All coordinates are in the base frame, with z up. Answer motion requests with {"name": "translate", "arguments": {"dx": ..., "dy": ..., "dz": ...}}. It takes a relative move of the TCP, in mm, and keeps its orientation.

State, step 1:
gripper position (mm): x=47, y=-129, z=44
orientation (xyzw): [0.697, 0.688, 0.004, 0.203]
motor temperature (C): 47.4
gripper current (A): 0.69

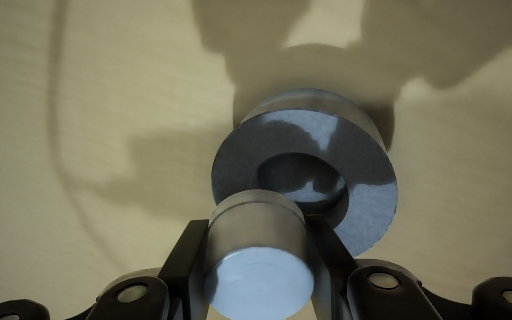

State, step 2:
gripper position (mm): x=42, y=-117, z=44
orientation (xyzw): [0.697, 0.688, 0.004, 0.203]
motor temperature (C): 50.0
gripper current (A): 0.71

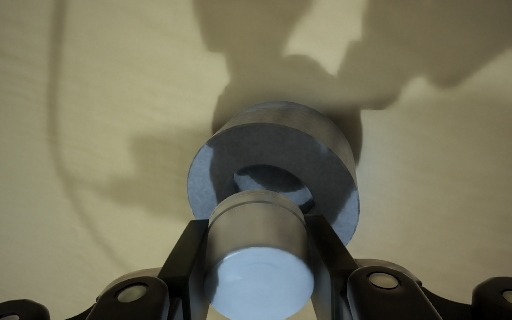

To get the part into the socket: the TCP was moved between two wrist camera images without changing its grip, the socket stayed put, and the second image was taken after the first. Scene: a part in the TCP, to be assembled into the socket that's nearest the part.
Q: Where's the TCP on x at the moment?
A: 42
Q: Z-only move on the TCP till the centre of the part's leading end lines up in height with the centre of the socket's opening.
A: {"name": "translate", "arguments": {"dx": 0, "dy": 0, "dz": -13}}
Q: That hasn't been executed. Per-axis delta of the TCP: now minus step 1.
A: x=-5, y=12, z=0
